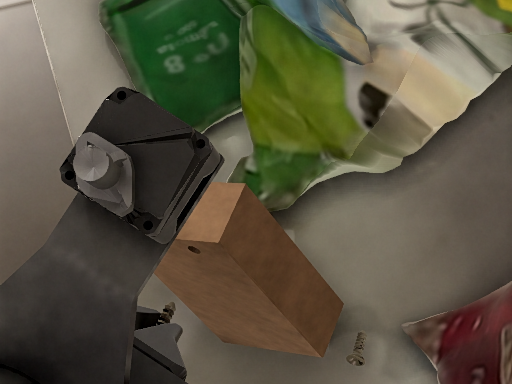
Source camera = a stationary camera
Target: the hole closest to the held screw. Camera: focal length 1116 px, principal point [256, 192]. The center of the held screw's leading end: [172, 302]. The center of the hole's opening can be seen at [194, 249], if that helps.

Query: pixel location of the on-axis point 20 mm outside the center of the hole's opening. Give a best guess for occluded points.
[171, 298]

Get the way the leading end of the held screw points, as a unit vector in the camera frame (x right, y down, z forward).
[0.38, -0.84, 0.39]

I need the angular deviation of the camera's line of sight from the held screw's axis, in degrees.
74°

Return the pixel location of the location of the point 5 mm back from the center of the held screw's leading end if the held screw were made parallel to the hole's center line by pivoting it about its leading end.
[166, 315]

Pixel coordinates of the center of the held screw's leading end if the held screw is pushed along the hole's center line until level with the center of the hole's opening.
[198, 247]

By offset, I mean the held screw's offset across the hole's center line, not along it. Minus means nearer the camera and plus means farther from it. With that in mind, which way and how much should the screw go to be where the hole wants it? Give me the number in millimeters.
+3.9 mm
